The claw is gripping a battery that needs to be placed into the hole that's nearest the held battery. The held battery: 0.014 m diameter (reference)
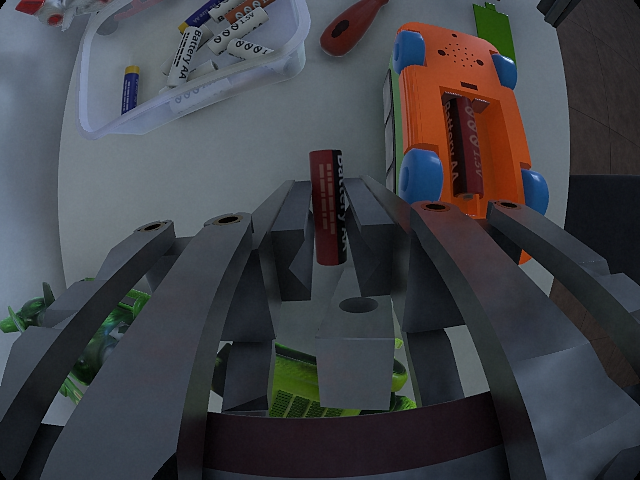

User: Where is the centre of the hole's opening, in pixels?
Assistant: (358, 304)

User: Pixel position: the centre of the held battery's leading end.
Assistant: (332, 263)

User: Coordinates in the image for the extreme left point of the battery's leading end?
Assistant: (317, 264)

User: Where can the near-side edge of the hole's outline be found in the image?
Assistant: (359, 313)

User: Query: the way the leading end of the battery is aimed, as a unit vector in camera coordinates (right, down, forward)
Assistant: [0.07, 0.97, 0.25]

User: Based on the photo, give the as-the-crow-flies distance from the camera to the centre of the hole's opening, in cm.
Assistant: 13.1 cm

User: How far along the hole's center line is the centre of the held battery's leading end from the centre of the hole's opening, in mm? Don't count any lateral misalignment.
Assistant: 20.9 mm

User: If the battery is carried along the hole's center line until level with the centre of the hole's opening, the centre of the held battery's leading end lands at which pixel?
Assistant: (334, 305)

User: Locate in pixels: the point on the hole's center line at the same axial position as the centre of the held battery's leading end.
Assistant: (357, 262)

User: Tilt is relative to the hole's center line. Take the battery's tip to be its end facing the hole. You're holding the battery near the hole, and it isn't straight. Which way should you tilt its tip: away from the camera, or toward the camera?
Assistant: toward

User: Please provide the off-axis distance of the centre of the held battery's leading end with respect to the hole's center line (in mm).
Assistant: 11.7 mm
